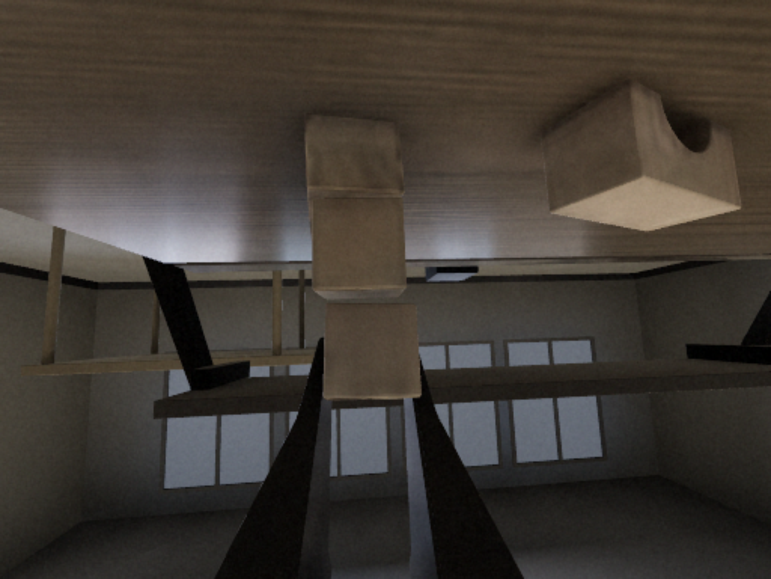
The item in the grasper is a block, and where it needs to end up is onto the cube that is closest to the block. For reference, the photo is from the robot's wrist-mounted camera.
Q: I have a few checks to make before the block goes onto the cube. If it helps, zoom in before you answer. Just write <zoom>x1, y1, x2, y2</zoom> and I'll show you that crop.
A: <zoom>260, 210, 480, 430</zoom>
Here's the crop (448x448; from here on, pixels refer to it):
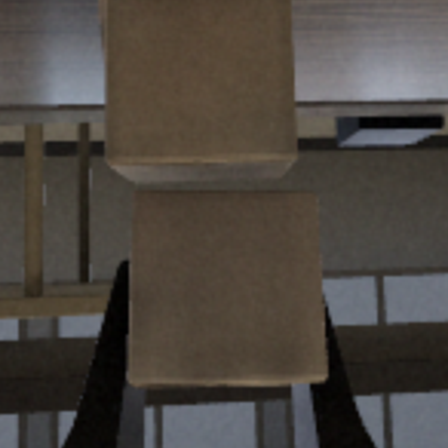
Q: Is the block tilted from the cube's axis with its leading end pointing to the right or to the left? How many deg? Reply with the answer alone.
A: 1.3° right
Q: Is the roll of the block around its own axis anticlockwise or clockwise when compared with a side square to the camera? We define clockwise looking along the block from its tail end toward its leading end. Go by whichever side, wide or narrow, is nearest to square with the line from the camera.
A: clockwise
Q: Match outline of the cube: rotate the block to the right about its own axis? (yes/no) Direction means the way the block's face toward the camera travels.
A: no
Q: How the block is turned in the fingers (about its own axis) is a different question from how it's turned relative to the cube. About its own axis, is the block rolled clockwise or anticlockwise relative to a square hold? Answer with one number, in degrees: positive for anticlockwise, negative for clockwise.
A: -5.6
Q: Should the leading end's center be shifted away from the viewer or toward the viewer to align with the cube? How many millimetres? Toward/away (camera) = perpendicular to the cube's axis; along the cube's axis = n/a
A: Unclear from this view: somewhere between 7 mm toward and 12 mm away. I'd look again from closer, or from another side.
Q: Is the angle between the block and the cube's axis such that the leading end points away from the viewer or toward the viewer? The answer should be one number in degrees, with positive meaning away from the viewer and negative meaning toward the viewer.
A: 10.7
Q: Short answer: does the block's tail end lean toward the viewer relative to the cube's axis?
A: yes
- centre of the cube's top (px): [204, 174]
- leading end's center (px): [218, 212]
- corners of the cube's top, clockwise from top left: [104, 165], [301, 160], [282, 180], [128, 185]
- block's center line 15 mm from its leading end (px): [219, 299]
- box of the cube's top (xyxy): [104, 160, 301, 185]
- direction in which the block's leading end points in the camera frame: [-0.02, -0.95, 0.31]
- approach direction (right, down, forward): [-0.03, -0.99, 0.13]
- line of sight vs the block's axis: 75.9°
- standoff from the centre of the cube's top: 6 mm
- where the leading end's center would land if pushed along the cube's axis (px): [217, 176]
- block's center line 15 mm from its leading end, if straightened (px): [221, 299]
